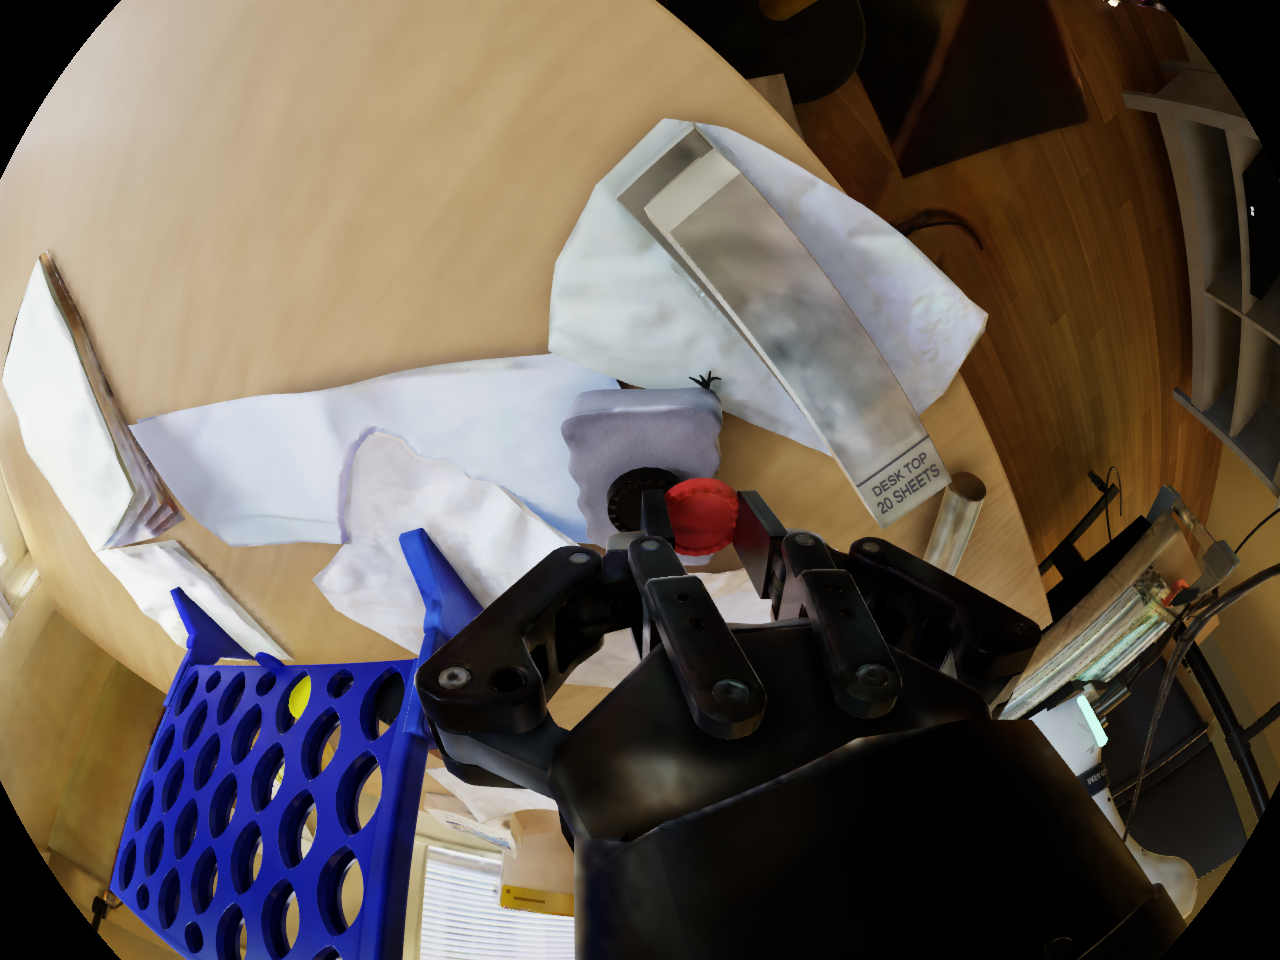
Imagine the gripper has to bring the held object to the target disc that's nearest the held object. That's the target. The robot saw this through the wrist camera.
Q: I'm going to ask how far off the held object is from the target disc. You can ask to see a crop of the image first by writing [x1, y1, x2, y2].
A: [550, 370, 860, 680]
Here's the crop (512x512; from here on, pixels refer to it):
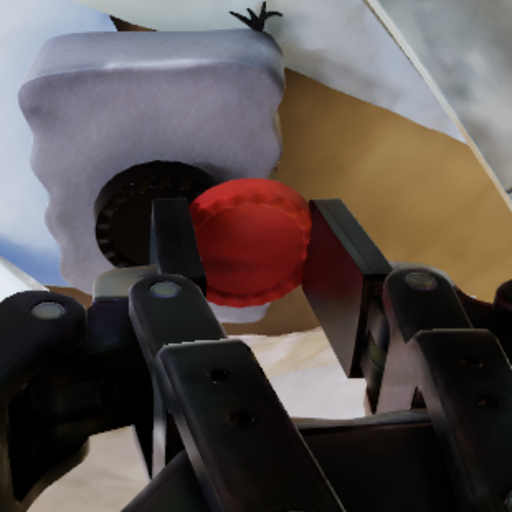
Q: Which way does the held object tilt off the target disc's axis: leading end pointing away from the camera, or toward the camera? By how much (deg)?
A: 5° away
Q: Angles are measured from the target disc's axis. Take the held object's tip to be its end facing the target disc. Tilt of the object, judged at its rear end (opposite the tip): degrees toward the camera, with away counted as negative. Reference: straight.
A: 5°
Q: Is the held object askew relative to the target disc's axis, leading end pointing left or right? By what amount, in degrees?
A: 2° left
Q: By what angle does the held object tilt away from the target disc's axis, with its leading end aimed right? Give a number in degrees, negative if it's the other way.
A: -2
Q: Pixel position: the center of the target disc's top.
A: (165, 233)
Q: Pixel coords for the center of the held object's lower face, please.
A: (246, 236)
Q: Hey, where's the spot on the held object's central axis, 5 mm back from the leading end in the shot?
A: (250, 250)
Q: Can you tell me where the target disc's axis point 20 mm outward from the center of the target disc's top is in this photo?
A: (170, 298)
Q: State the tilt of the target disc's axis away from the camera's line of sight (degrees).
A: 42
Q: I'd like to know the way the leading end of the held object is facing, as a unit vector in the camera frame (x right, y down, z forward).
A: [-0.06, -0.55, 0.83]
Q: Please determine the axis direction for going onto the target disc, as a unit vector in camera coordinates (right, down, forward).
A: [-0.04, -0.62, 0.79]
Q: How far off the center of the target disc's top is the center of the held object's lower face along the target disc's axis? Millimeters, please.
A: 5.2 mm
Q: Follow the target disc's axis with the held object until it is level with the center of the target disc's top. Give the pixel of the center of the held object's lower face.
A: (243, 220)
